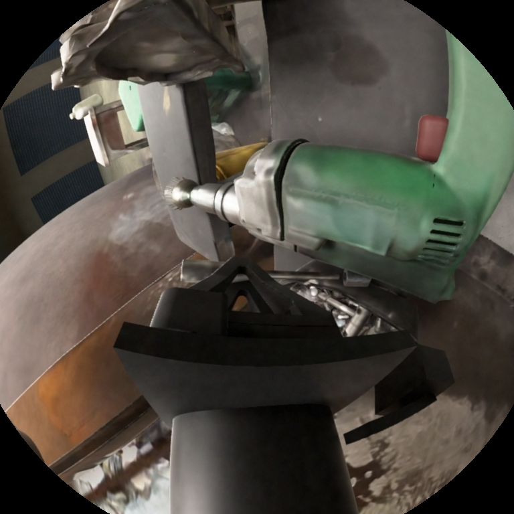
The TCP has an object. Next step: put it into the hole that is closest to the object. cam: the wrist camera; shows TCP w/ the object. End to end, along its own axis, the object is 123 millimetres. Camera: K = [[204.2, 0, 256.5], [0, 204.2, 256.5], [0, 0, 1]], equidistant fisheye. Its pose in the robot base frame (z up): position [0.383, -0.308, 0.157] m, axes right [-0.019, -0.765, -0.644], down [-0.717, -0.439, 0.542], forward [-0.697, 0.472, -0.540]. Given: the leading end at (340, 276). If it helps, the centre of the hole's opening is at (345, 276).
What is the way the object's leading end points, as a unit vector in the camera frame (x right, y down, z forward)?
[0.96, 0.06, 0.26]

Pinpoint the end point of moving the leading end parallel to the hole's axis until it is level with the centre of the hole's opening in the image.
(345, 276)

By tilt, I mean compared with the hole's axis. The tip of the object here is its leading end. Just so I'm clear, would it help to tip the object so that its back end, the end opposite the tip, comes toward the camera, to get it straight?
No

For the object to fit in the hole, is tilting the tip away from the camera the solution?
No

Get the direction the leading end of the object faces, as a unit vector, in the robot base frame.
[-0.25, -0.64, -0.73]

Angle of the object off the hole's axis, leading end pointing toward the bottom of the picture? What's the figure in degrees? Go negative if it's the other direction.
-1

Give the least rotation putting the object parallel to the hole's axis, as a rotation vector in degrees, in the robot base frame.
[-18, -11, 16]

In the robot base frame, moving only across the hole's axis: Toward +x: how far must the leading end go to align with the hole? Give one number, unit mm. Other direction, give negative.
0.0

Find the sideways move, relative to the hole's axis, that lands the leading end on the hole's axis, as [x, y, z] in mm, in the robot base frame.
[0.0, -0.3, 0.5]

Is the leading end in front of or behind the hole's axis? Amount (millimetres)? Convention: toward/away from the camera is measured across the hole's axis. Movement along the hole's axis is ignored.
Hard to tell from this view: probably between 6.0 mm in front and 9.0 mm behind. I'd look again from closer, or from another side.
